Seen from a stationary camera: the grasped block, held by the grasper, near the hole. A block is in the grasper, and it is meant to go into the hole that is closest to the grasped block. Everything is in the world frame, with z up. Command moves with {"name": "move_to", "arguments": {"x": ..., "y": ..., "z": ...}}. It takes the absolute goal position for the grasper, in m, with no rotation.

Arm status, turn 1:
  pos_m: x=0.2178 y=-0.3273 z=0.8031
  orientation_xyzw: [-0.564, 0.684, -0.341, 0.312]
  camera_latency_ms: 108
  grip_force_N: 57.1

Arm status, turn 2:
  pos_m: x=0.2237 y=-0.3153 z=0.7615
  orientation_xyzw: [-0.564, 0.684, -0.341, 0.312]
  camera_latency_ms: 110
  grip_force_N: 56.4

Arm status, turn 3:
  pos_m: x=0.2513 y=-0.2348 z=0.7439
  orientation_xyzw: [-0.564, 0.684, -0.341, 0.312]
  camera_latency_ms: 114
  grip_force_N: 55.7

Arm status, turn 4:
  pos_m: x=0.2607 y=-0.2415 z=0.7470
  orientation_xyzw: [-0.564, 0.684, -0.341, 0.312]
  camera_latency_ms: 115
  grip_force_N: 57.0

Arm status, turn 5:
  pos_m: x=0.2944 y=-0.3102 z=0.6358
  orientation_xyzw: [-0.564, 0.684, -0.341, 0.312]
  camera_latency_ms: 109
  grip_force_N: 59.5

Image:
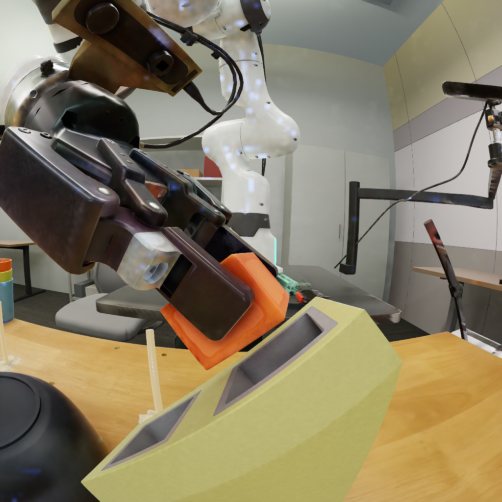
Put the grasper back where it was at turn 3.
{"name": "move_to", "arguments": {"x": 0.2513, "y": -0.2348, "z": 0.7439}}
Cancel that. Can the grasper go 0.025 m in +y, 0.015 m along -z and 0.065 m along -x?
{"name": "move_to", "arguments": {"x": 0.2294, "y": -0.2852, "z": 0.6208}}
